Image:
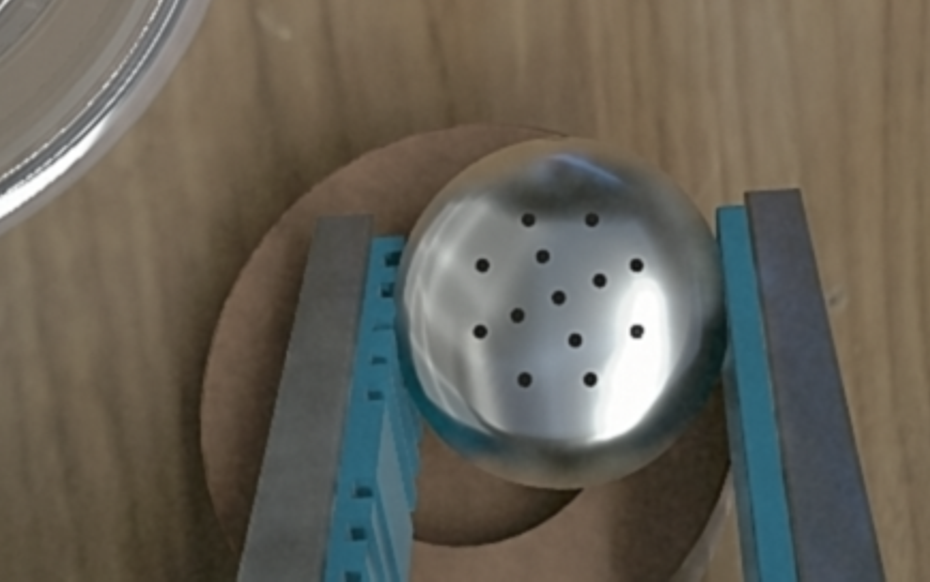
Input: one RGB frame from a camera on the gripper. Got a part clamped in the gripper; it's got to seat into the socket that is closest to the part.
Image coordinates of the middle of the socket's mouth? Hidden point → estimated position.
(469, 376)
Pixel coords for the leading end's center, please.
(566, 322)
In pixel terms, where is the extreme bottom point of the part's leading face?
(564, 489)
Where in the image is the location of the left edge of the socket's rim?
(313, 377)
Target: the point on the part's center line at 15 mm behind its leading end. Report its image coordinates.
(561, 305)
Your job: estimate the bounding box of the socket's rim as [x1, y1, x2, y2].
[312, 223, 626, 546]
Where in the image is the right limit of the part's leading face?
(722, 321)
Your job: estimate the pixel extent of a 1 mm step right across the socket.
8.9
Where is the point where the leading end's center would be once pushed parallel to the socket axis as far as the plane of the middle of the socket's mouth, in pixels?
(572, 340)
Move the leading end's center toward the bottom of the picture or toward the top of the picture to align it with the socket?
down
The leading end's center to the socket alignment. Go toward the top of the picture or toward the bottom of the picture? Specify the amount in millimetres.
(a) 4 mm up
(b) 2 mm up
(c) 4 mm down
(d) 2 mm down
c
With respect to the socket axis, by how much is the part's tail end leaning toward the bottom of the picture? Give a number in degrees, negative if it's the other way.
+8
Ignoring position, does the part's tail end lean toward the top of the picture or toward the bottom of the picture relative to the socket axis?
down
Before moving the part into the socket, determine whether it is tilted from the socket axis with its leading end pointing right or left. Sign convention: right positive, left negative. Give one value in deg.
-3
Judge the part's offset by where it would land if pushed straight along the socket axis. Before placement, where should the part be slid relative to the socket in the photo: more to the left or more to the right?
It should be slid more to the left.
